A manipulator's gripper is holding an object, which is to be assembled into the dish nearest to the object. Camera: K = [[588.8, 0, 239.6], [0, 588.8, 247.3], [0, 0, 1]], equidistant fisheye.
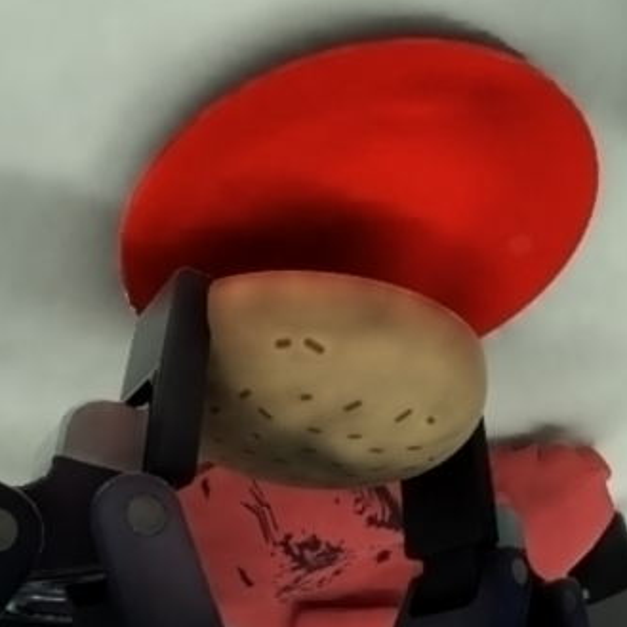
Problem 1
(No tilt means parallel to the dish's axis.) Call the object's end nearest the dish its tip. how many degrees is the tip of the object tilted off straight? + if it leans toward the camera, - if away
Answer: +2°

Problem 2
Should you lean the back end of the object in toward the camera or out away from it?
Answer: toward

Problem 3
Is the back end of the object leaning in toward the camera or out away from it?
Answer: away

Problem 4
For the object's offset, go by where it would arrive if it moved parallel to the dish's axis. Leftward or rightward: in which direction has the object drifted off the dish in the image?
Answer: Leftward

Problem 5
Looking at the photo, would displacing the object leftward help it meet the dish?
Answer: No

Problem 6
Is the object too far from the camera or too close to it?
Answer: Too far from the camera, by 10 mm.

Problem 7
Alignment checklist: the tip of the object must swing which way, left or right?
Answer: left

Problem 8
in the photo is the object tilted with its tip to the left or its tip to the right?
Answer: right

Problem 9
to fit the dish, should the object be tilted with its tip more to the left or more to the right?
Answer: left
